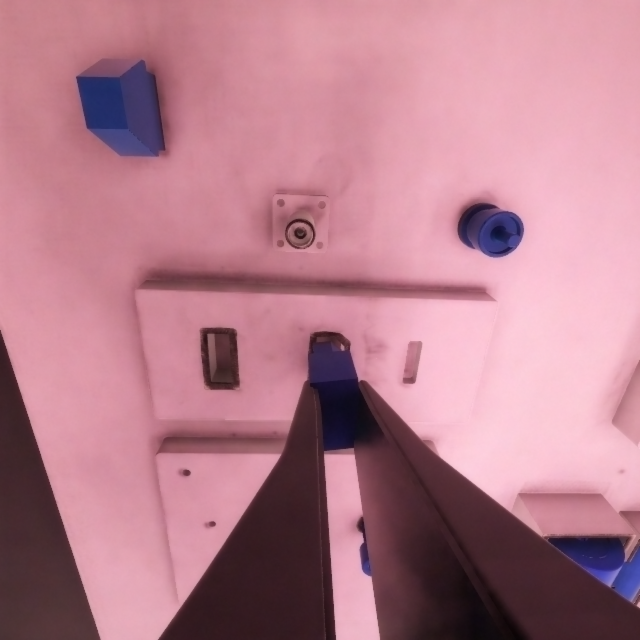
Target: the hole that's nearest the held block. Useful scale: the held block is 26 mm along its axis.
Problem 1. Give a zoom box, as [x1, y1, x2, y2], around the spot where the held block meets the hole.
[210, 300, 390, 480]
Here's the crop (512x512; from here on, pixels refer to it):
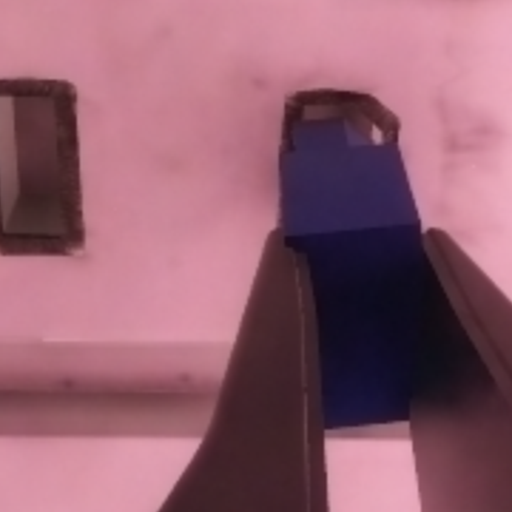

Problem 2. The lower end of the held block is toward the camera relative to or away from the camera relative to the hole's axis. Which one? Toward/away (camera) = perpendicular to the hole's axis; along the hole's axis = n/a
Toward

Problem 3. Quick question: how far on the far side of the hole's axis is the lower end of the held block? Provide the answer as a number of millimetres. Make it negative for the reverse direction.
-3.3

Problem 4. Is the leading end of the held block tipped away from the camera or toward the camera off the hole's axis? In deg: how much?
Away, 2 degrees

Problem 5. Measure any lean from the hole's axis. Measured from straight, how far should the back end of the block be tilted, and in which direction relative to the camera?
2°, away from the camera

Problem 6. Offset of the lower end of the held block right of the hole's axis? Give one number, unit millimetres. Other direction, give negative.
-0.5

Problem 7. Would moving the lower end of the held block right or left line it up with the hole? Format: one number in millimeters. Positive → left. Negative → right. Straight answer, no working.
-0.5

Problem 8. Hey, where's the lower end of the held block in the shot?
(337, 188)

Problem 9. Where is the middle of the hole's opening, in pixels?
(339, 174)

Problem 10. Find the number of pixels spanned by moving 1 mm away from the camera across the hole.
7.2

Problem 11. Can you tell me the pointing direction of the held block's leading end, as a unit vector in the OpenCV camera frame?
[-0.06, -0.37, 0.93]

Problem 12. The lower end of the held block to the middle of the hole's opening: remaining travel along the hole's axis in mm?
8.5 mm

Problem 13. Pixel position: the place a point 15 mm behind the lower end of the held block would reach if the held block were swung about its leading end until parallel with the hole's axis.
(346, 267)

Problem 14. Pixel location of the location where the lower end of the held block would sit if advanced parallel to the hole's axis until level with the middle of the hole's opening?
(333, 151)
